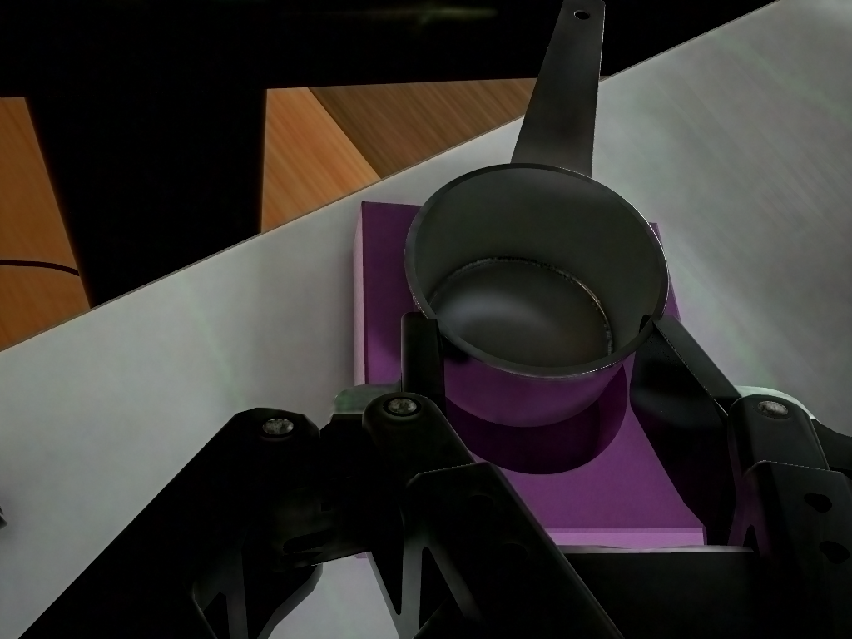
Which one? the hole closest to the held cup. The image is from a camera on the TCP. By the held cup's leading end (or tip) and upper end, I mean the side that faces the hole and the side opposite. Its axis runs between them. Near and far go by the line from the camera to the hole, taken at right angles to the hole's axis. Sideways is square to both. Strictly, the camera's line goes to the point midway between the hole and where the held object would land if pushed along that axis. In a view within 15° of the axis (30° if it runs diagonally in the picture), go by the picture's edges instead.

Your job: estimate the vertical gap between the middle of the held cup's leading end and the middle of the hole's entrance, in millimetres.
8.1 mm
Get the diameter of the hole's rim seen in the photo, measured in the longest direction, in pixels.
215 px
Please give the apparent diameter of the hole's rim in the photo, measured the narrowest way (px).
181 px
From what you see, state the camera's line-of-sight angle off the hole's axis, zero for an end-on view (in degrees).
32 deg
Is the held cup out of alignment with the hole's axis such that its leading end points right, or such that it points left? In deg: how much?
Right, 8 deg
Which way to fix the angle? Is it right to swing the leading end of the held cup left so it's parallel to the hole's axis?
Yes
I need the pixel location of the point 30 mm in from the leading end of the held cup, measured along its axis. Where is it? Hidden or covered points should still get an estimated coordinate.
(536, 262)
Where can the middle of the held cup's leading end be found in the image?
(515, 338)
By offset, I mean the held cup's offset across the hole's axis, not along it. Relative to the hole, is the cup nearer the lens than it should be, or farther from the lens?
Farther
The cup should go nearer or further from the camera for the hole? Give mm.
Nearer, 1.5 mm.
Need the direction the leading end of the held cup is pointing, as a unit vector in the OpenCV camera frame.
[-0.05, 0.55, 0.84]
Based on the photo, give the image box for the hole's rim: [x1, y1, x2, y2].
[421, 281, 627, 474]
